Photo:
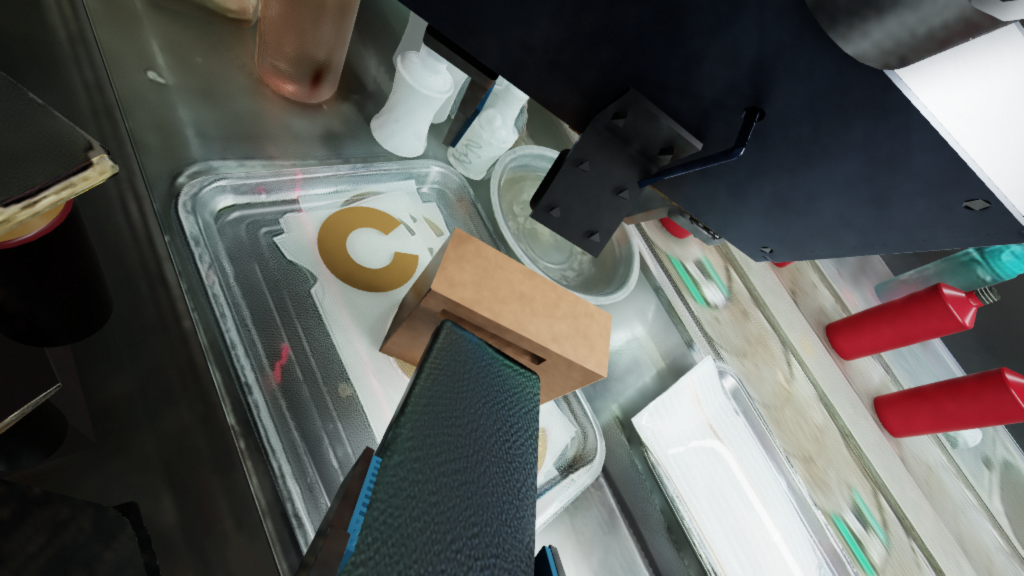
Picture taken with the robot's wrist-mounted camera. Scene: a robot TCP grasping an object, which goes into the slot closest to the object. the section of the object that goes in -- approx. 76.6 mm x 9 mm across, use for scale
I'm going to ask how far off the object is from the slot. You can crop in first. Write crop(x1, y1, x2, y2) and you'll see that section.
crop(290, 156, 710, 576)
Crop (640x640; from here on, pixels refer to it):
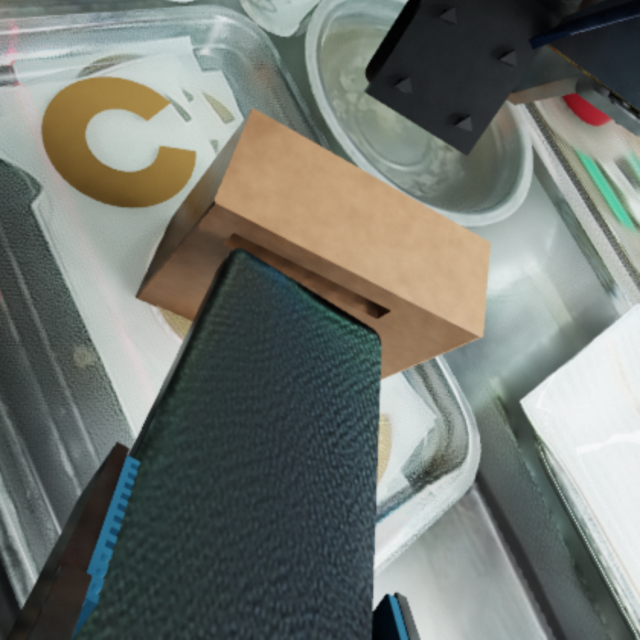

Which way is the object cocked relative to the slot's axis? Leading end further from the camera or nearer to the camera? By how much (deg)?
Further, 25 deg

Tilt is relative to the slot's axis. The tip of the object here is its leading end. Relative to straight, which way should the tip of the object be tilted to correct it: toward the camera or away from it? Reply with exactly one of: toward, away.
toward

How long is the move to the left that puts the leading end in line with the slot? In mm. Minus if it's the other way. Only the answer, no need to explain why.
0.3

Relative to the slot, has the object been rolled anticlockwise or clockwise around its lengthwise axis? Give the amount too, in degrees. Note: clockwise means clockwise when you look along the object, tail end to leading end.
0 deg

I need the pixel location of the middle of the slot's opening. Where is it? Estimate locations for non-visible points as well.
(309, 278)

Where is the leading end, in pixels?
(305, 295)

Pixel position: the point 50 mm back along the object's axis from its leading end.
(286, 378)

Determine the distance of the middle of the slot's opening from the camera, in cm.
28.4 cm

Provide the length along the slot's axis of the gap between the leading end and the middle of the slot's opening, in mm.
8.9 mm

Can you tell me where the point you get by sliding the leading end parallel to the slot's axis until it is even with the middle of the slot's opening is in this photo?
(310, 278)
